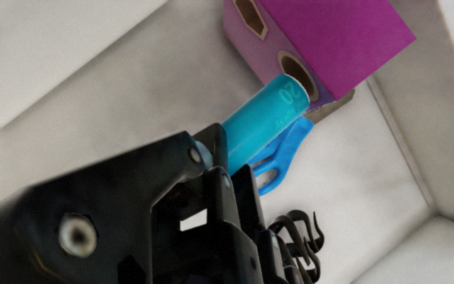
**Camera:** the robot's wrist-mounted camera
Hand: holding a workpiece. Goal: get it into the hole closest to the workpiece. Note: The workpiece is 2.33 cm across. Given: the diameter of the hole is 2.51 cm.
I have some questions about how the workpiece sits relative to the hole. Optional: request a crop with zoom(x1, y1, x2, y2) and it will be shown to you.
zoom(200, 10, 360, 170)
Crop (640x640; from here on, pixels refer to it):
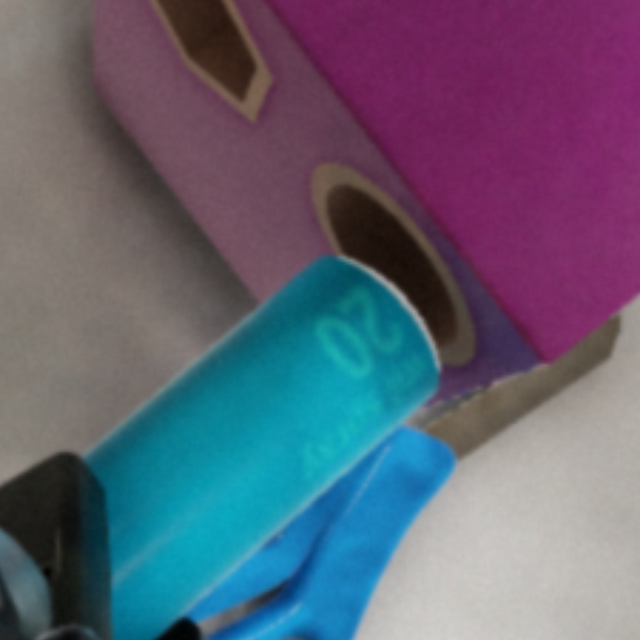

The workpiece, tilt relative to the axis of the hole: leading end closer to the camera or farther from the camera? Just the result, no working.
Farther

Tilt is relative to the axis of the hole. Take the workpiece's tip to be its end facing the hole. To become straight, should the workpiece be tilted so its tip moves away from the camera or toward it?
It should be tilted so its tip moves toward the camera.

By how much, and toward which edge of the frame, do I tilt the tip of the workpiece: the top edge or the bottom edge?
3° toward the bottom edge

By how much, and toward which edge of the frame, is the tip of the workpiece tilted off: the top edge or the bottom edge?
3° toward the top edge

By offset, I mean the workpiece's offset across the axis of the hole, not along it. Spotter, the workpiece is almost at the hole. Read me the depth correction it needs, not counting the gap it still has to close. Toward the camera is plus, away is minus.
+3.4 mm

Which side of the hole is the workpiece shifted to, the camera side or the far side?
The far side, 3.4 mm.

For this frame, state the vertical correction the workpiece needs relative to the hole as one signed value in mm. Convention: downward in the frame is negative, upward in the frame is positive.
+4.8 mm

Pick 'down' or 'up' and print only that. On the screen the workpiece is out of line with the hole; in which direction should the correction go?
up
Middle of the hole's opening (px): (390, 267)
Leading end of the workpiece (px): (382, 320)
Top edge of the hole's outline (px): (329, 189)
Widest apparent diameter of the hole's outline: 197 px
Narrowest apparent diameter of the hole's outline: 68 px
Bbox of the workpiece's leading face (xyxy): [323, 250, 446, 386]
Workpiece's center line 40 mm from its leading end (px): (152, 517)
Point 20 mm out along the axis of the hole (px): (266, 363)
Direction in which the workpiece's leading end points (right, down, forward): [0.75, -0.64, 0.13]
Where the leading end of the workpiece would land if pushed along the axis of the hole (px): (405, 302)
